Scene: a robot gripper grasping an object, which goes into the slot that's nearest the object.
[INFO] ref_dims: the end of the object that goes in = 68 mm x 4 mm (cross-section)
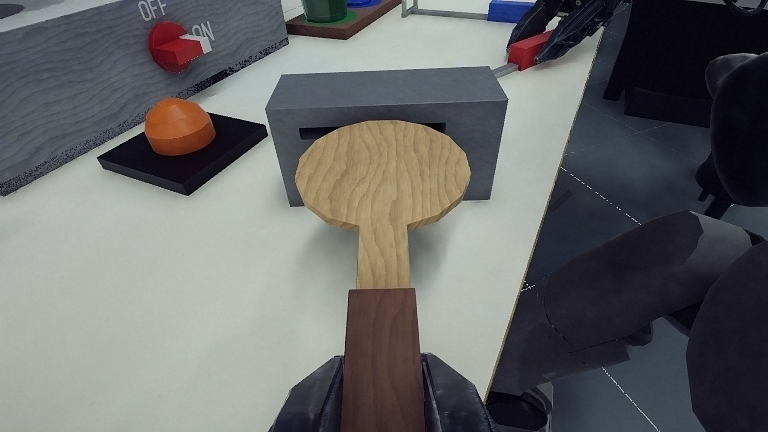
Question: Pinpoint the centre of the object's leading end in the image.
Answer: (382, 123)
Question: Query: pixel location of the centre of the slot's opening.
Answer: (372, 131)
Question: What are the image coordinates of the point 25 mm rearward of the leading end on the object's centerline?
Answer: (382, 155)
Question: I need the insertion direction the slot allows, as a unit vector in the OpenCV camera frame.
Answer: [-0.01, -0.66, 0.75]
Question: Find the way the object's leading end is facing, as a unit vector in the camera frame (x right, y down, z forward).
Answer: [-0.01, -0.70, 0.71]
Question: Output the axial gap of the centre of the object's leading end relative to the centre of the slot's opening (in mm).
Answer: 4
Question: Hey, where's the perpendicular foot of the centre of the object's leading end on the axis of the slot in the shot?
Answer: (372, 135)
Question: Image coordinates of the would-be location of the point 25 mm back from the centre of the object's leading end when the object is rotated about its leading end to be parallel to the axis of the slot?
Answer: (382, 152)
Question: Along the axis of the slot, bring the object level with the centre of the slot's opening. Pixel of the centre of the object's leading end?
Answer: (382, 119)
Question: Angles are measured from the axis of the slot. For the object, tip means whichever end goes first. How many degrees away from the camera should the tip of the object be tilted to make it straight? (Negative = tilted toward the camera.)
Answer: 3°
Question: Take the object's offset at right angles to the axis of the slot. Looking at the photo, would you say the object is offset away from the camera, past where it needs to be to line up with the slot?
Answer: No
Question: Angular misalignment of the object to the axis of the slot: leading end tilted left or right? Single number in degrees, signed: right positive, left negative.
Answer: 0
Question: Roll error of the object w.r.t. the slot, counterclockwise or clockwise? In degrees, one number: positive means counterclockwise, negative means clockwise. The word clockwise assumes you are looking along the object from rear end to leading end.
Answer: 0
